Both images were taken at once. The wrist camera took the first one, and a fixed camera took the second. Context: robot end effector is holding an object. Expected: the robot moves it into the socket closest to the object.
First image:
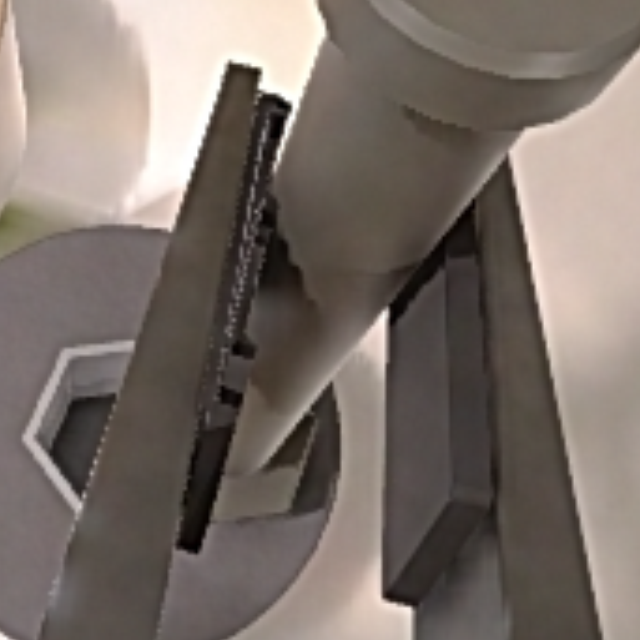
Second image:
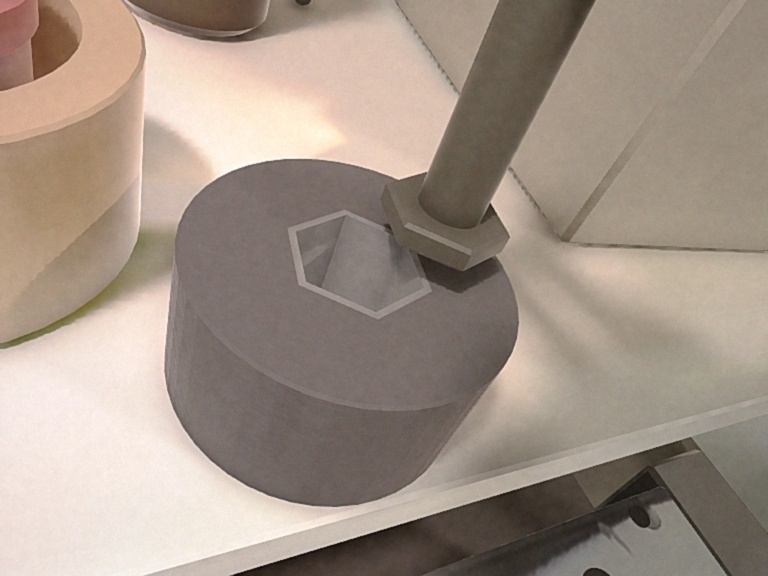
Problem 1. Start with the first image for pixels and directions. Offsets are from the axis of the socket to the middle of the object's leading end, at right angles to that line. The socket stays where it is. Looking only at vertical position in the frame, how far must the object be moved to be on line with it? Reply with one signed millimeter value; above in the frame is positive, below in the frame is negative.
+5 mm
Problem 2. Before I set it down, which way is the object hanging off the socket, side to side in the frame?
Right
